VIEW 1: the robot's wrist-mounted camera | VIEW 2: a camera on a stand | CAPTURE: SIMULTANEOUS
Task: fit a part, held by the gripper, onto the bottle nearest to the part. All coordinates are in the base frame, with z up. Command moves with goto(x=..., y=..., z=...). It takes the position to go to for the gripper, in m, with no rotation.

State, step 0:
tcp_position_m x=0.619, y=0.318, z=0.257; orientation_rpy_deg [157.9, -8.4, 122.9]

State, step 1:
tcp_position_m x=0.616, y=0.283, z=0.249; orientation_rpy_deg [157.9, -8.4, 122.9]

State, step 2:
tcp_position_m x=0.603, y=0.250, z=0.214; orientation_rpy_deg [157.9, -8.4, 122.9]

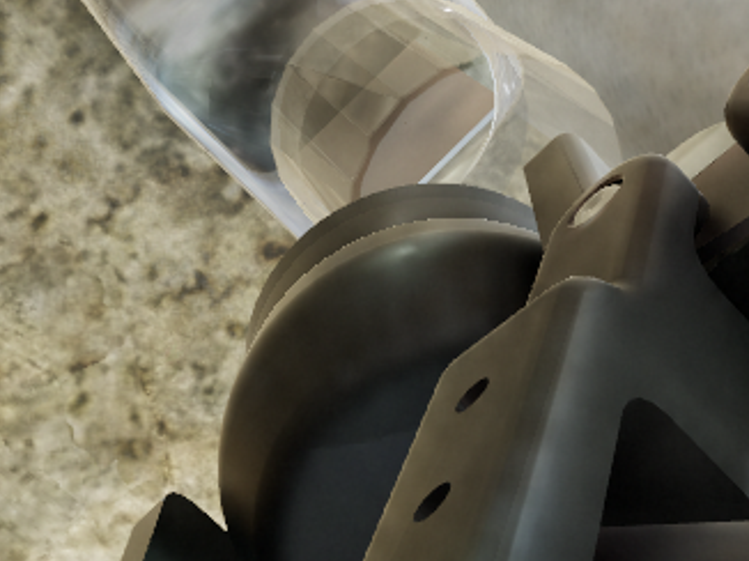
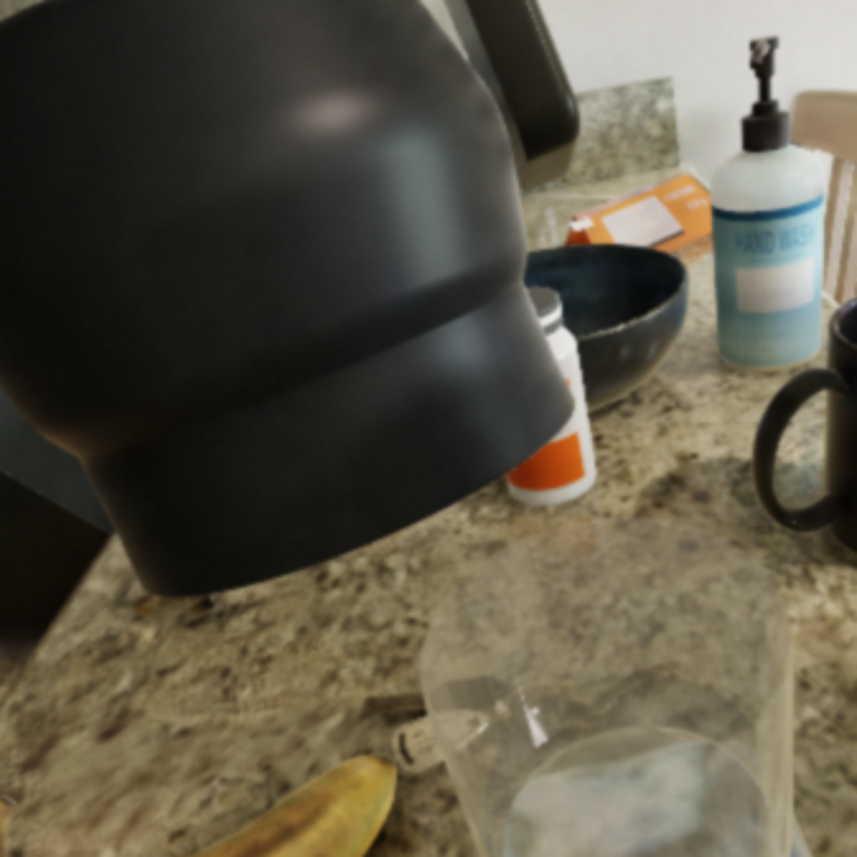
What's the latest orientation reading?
[157.9, -8.4, 122.9]
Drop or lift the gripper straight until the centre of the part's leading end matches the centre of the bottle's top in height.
goto(x=0.603, y=0.250, z=0.192)
